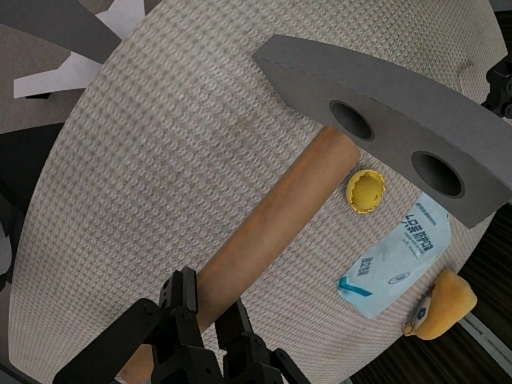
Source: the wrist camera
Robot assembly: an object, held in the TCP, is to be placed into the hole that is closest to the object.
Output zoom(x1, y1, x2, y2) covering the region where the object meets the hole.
zoom(200, 60, 410, 270)
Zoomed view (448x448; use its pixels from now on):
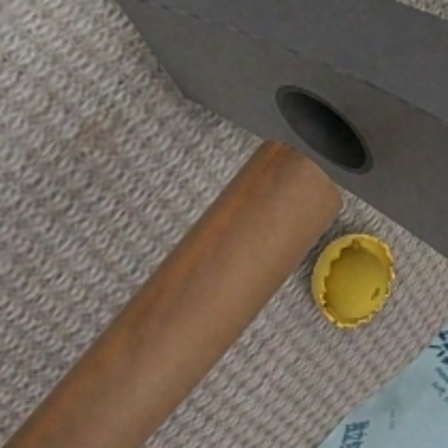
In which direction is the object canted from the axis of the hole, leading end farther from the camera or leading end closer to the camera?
farther
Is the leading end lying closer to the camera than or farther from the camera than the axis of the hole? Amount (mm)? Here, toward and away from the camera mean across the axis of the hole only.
1.5 mm farther
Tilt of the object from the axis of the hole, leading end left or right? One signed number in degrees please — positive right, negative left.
-1.8
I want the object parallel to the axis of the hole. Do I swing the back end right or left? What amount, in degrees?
1.8 deg left
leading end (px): (301, 175)
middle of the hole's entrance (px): (323, 131)
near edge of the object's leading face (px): (314, 162)
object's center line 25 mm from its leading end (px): (244, 246)
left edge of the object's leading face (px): (261, 143)
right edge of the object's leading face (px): (341, 209)
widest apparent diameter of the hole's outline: 106 px
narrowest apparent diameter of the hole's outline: 40 px
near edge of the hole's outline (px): (336, 113)
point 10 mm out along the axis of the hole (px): (301, 156)
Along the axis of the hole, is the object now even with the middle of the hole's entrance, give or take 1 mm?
no
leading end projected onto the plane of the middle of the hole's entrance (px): (331, 141)
